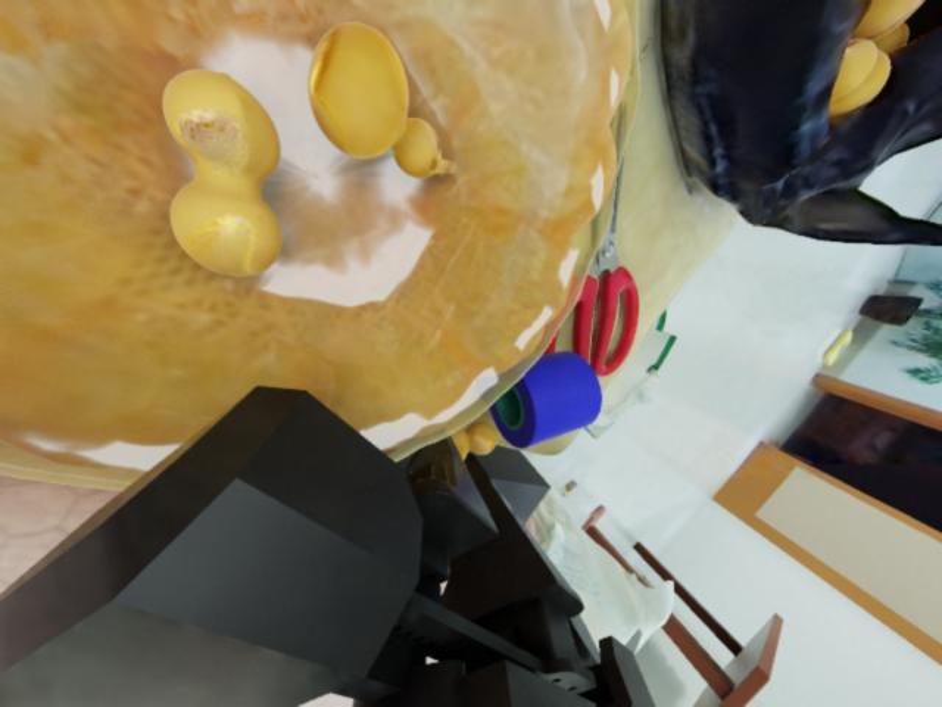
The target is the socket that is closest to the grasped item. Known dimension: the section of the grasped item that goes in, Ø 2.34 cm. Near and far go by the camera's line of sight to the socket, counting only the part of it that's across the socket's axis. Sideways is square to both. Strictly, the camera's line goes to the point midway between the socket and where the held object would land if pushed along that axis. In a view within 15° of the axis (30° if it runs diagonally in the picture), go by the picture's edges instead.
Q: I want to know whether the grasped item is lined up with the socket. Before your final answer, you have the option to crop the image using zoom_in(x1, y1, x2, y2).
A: zoom_in(440, 350, 600, 510)
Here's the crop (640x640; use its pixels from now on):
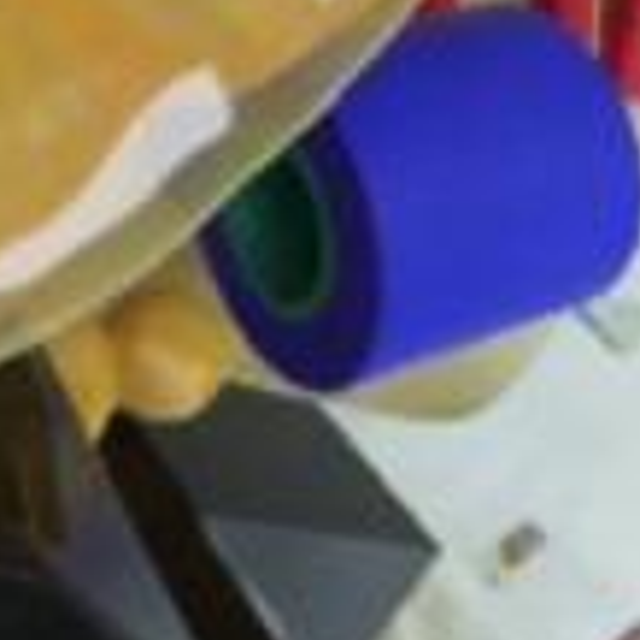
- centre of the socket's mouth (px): [271, 219]
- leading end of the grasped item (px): [232, 337]
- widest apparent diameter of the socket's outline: 173 px
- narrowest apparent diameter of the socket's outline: 84 px
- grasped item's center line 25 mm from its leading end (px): [65, 370]
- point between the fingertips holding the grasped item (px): [56, 379]
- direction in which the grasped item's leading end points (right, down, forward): [0.98, -0.14, 0.15]
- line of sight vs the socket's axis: 60 degrees
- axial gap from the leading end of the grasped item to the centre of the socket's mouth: 10.2 mm
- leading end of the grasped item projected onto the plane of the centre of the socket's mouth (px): [289, 319]
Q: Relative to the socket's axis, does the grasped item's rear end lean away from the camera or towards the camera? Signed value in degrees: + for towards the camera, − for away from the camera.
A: -15
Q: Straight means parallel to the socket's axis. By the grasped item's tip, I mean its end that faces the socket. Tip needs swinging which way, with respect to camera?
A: Away from the camera.
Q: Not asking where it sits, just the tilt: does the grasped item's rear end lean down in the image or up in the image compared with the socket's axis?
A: up
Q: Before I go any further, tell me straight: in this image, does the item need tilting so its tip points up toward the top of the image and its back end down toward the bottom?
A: Yes
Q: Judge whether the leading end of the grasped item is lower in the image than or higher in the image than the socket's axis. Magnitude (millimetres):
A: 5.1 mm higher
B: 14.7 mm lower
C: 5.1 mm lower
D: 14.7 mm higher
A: B
